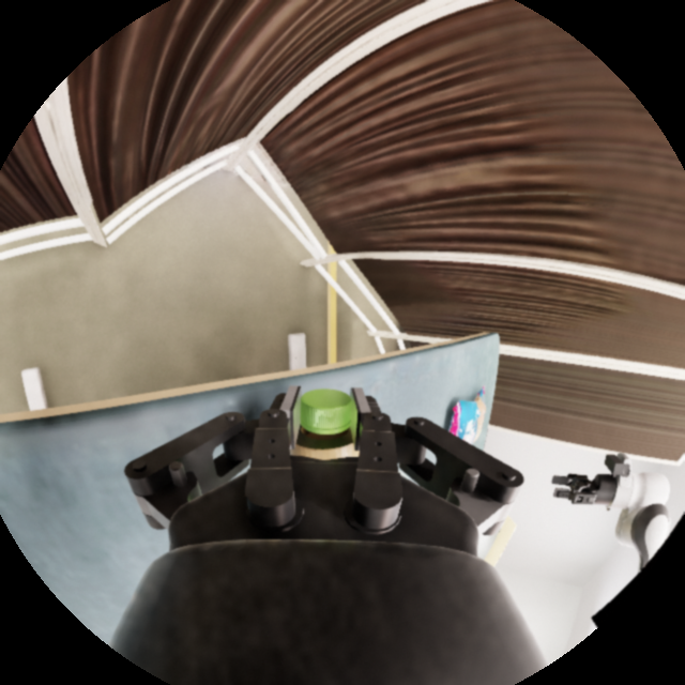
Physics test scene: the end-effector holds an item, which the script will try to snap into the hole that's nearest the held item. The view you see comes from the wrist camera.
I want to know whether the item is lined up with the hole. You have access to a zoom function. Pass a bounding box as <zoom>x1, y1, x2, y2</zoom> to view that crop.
<zoom>260, 380, 370, 490</zoom>
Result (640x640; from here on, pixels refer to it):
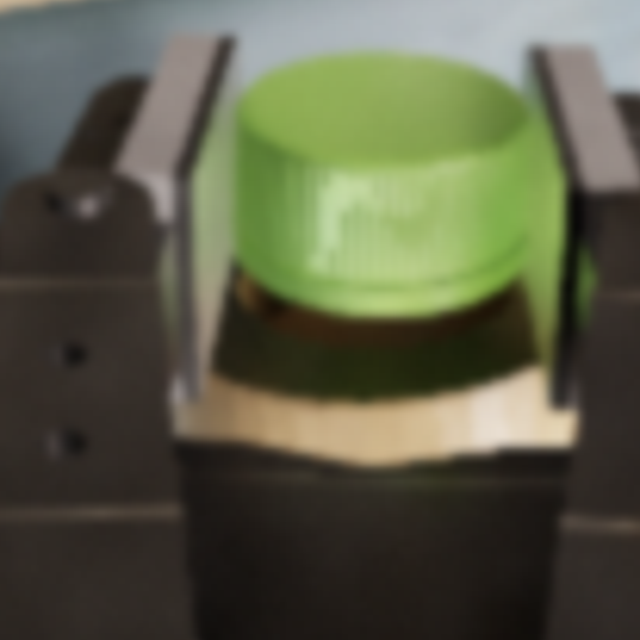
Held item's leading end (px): (381, 241)
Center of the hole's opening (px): (383, 273)
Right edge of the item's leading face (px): (527, 240)
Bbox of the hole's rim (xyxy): [239, 209, 528, 349]
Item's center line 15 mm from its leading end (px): (383, 108)
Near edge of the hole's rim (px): (389, 348)
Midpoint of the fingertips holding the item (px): (379, 152)
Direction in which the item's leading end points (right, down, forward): [-0.04, 0.98, 0.19]
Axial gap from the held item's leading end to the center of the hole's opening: 6.3 mm
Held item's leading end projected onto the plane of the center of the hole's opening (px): (385, 294)
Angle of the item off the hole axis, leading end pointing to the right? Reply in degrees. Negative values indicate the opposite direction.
-4.7
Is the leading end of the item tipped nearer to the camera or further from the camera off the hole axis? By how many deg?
Further, 1.0 degrees
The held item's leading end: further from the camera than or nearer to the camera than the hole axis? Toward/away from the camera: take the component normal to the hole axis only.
Nearer
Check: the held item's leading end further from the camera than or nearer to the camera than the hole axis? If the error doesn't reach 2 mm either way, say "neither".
Nearer
